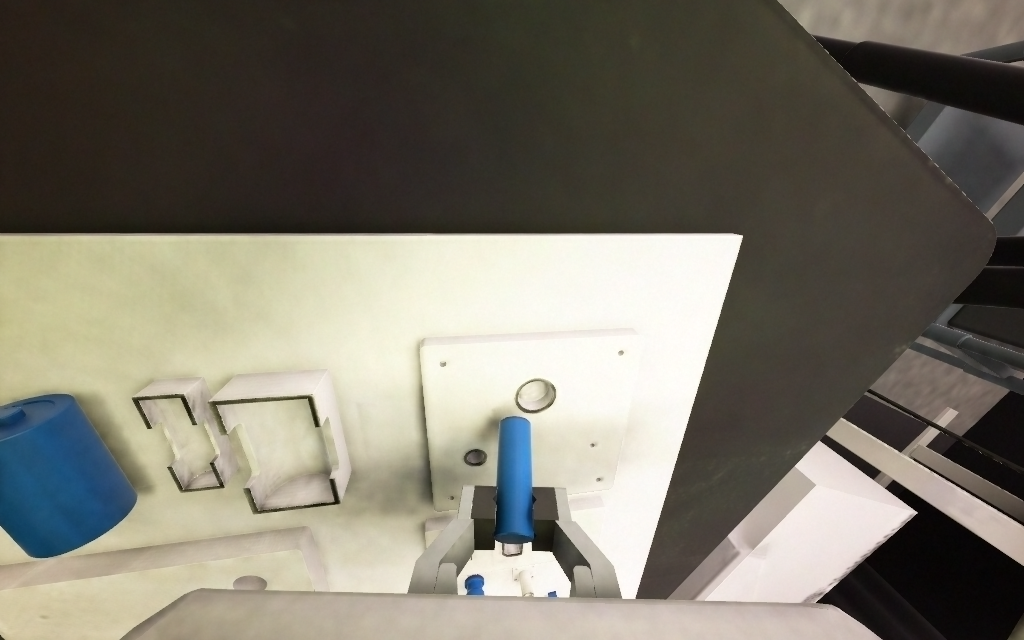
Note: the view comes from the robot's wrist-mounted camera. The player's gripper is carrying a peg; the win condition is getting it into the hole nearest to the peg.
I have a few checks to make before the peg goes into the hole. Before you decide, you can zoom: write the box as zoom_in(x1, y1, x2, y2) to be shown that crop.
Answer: zoom_in(390, 330, 620, 560)
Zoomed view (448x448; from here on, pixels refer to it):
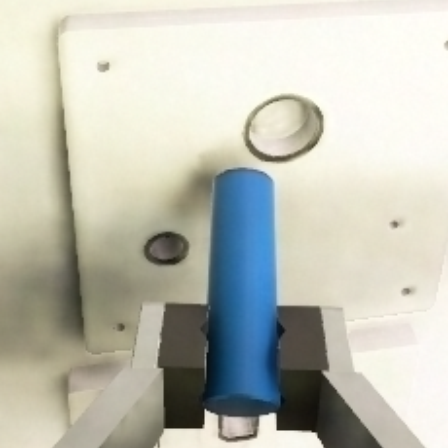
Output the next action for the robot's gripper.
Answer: Tilt the peg's back end 15° right and 17° closer to the camera, pivoting on its leading end. Move the peg 14.1 mm right and 3.3 mm closer to the camera. Then slide it straight in.
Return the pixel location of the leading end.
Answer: [243, 182]
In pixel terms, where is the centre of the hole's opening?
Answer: [283, 129]
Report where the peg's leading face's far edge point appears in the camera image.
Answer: [251, 197]
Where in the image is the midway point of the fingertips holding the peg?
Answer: [241, 319]
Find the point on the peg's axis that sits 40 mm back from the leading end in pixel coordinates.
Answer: [241, 357]
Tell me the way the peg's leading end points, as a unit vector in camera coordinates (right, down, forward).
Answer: [0.02, -0.69, 0.72]
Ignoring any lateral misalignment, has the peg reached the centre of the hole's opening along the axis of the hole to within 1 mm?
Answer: No
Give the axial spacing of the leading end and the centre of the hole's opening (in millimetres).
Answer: 11.0 mm
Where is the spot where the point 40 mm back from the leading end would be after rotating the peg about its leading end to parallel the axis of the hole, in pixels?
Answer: [278, 318]
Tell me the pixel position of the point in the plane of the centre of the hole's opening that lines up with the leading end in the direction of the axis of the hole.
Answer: [236, 154]
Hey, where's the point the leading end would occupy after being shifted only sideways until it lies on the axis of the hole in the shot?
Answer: [293, 155]
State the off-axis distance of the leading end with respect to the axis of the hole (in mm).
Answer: 14.5 mm
